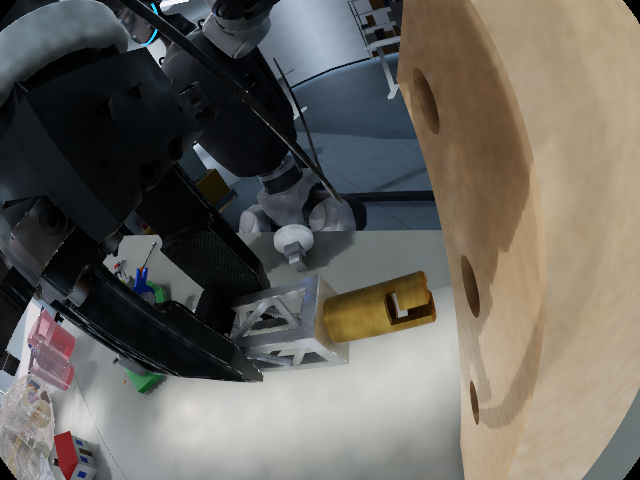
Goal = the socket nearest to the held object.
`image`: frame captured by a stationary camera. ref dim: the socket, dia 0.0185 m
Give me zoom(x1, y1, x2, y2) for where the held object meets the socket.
zoom(250, 110, 540, 400)
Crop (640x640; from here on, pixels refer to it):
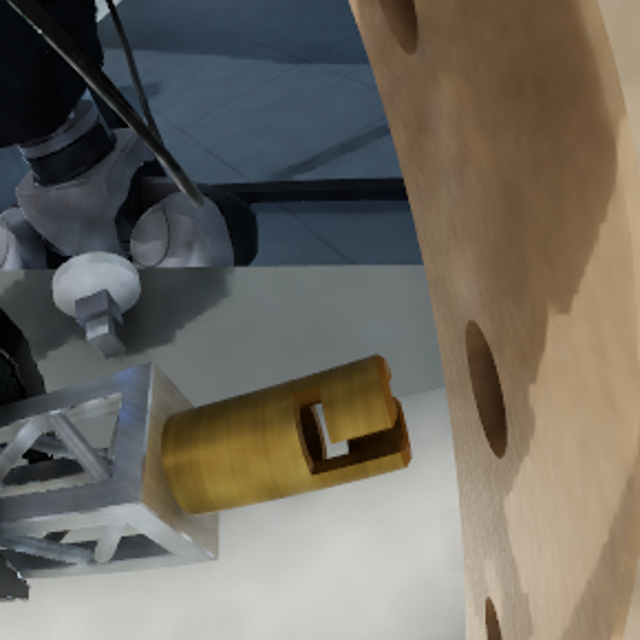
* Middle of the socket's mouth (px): (485, 389)
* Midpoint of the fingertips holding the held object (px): (33, 524)
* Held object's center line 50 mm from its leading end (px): (73, 486)
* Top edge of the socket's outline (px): (468, 320)
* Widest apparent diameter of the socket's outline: 142 px
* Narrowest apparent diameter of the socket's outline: 28 px
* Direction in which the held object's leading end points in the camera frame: [0.86, -0.32, -0.39]
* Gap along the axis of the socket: 11.9 mm
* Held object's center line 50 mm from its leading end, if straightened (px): (48, 473)
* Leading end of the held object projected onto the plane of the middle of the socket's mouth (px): (487, 385)

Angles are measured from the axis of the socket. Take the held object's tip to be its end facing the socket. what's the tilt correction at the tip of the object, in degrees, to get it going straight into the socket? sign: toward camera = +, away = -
-7.1°

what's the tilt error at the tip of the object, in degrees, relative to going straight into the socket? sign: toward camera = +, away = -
+7.1°

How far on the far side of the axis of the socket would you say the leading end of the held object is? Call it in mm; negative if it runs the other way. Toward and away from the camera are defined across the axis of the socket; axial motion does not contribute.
-1.9

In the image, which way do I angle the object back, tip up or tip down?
Tip down
